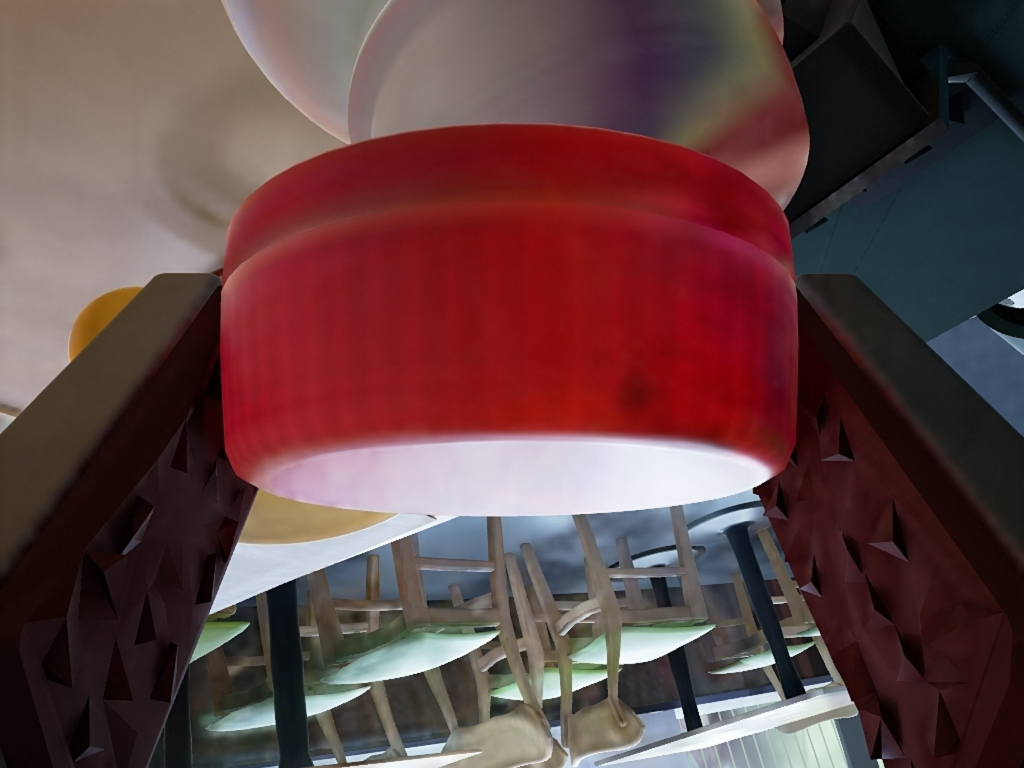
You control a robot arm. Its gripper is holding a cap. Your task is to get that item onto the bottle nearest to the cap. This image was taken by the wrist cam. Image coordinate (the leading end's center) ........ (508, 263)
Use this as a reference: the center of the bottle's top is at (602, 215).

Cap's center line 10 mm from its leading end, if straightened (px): (537, 377)
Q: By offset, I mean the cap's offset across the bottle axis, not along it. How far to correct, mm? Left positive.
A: -8.3 mm
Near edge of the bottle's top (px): (571, 61)
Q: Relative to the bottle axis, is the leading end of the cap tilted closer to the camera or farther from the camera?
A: Closer
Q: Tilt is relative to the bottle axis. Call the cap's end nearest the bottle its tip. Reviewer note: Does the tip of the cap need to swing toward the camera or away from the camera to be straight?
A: The tip needs to swing 10° away from the camera.
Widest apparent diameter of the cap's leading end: 561 px
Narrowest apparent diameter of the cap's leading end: 224 px
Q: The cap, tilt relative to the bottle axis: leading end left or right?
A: Right
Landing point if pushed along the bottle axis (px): (492, 198)
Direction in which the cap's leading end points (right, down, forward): [-0.01, -0.97, 0.25]
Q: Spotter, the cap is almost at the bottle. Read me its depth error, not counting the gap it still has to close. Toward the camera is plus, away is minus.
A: +6.5 mm
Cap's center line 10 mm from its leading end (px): (509, 390)
